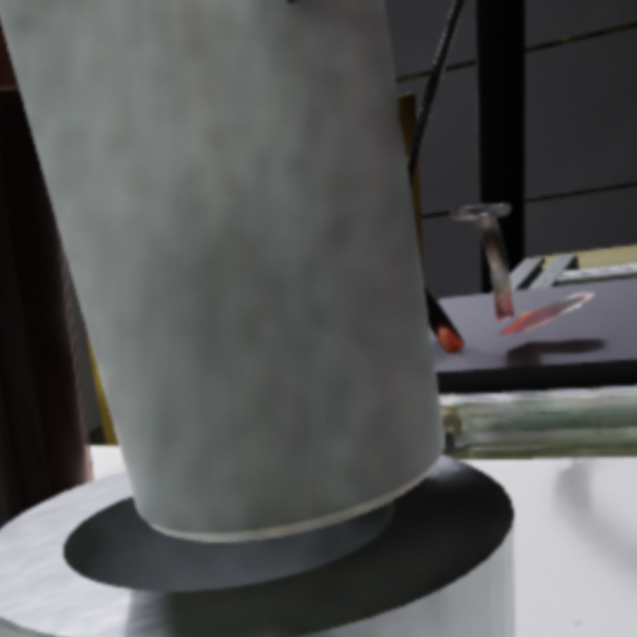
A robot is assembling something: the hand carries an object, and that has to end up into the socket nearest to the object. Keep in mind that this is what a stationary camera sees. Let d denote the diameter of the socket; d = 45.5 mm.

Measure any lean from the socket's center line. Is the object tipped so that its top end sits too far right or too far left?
left
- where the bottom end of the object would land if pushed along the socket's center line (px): (290, 508)
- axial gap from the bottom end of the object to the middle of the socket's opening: 3.6 mm
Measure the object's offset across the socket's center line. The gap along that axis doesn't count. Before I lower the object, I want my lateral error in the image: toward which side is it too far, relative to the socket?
The right.
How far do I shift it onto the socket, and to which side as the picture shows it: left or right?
9.6 mm to the left
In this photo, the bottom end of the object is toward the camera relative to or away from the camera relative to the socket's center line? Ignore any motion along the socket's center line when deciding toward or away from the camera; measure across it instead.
away
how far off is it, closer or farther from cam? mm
farther, 2.0 mm
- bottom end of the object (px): (287, 484)
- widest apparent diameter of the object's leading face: 303 px
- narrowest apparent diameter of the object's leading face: 99 px
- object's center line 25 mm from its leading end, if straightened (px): (268, 300)
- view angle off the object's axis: 70 degrees
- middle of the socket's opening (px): (222, 522)
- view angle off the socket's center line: 70 degrees
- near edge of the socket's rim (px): (223, 588)
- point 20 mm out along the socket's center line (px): (202, 382)
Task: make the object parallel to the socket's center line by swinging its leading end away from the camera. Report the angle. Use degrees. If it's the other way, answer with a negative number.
-1
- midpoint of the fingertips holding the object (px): (141, 6)
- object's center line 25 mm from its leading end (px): (248, 305)
